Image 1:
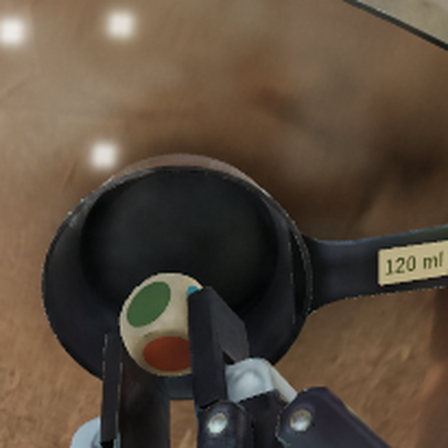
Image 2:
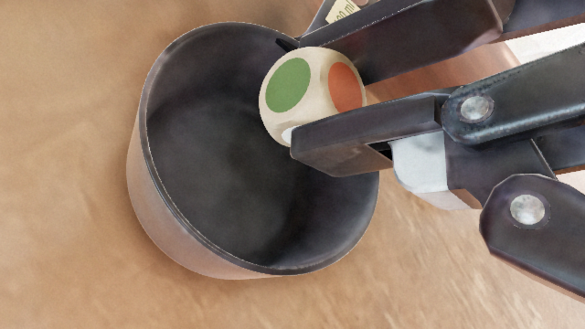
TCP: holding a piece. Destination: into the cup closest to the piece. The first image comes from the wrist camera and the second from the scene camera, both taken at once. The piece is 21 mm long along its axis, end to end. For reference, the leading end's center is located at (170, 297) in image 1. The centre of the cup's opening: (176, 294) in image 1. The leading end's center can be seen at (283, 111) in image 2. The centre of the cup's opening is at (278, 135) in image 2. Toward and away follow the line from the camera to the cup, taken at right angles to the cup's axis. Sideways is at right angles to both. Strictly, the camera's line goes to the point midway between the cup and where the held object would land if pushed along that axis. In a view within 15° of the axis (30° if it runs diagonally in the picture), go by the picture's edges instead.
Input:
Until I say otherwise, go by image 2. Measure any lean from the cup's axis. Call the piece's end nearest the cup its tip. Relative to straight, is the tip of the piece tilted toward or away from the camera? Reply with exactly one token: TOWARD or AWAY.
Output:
TOWARD

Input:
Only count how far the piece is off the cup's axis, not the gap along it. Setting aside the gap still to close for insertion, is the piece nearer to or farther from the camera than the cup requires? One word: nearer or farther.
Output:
nearer

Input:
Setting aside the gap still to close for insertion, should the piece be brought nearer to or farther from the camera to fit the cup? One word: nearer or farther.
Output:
farther

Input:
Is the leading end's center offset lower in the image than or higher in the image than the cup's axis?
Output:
higher

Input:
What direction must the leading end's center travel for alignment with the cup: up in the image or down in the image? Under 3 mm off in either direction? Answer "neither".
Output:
down

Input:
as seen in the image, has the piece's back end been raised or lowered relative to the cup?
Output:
it's been lowered.

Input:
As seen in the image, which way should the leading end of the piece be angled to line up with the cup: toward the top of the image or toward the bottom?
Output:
bottom
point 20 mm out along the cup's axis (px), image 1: (174, 326)
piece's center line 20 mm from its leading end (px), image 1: (169, 351)
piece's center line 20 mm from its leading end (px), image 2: (341, 92)
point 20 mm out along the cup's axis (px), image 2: (315, 102)
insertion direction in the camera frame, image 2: [-0.54, 0.39, 0.75]
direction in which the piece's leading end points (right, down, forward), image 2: [-0.74, 0.16, 0.65]
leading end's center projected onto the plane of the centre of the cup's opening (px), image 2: (266, 128)
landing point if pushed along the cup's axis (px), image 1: (171, 282)
